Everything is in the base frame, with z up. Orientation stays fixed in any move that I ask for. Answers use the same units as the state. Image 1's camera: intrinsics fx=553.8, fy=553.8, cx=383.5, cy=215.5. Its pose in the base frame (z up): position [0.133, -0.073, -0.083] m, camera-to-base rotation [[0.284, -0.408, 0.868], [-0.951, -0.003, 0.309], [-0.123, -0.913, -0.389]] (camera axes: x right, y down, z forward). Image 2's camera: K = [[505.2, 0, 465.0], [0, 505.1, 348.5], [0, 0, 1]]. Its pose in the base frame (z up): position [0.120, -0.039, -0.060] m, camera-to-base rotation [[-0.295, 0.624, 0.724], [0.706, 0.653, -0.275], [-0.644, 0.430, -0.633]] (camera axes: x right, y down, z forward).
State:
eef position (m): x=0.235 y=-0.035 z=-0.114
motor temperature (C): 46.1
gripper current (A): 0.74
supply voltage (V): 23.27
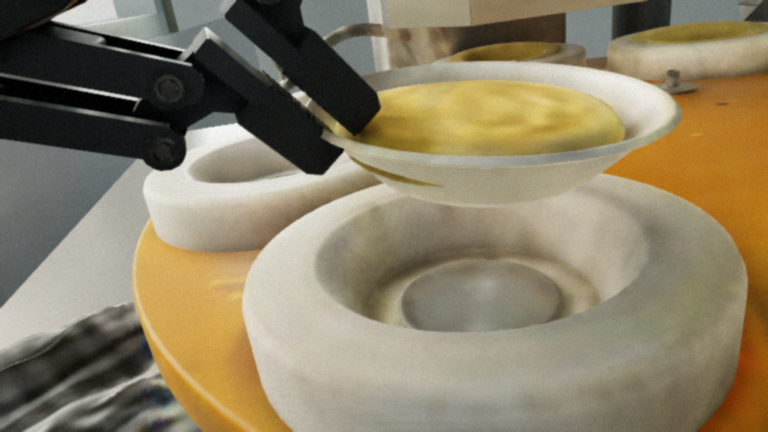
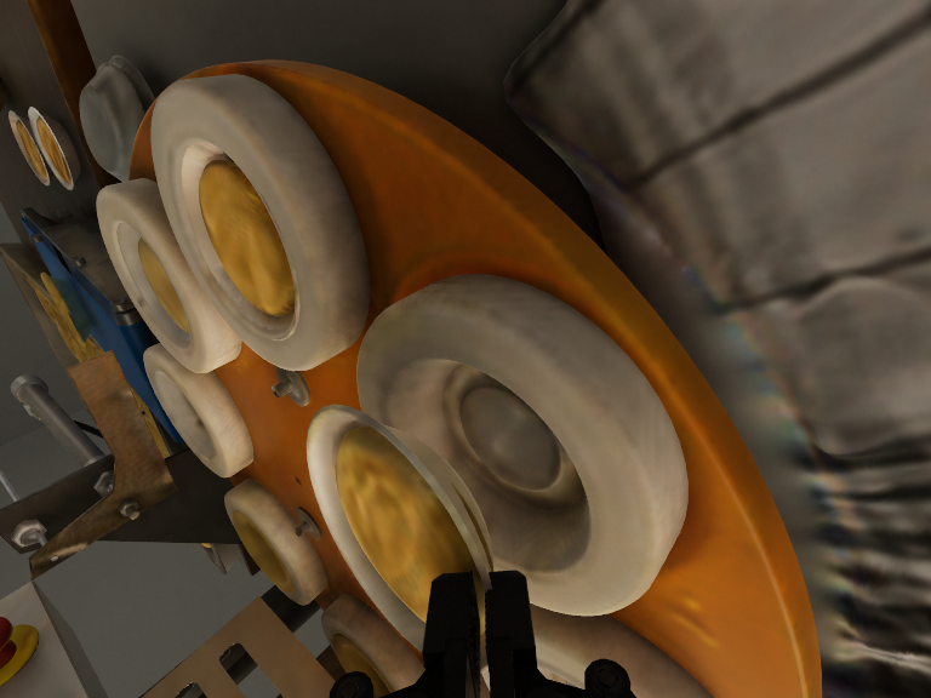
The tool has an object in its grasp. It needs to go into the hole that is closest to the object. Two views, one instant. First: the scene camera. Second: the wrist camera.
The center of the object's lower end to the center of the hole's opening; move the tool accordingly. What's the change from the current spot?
x=-0.006 y=0.002 z=-0.016
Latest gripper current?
0.74 A
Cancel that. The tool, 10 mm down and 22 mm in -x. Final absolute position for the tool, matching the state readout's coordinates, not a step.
x=0.213 y=-0.035 z=-0.124
